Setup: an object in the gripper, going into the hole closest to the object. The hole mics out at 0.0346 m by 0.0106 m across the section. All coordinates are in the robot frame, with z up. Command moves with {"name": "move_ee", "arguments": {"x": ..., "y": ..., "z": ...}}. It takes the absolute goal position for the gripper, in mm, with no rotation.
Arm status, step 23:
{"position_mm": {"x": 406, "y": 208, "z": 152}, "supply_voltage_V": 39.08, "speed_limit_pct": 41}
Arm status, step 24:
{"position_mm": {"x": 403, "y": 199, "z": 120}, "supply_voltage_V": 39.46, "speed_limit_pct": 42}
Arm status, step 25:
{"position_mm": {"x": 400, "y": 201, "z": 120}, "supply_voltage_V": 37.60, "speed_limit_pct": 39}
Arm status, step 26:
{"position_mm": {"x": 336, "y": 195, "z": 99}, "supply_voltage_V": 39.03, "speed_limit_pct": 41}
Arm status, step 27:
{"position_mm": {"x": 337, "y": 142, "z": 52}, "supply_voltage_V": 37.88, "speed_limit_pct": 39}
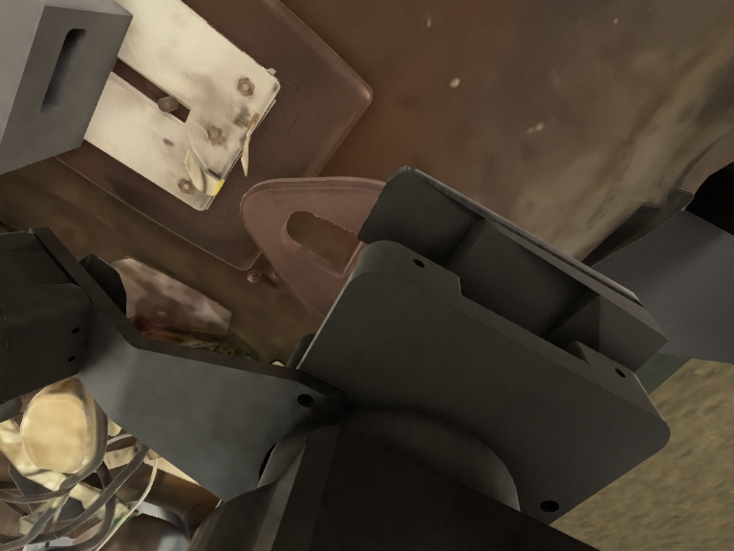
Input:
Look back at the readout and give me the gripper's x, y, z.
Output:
{"x": 337, "y": 142, "z": 52}
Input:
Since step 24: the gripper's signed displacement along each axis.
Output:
{"x": -66, "y": -57, "z": -68}
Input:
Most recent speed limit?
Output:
39%
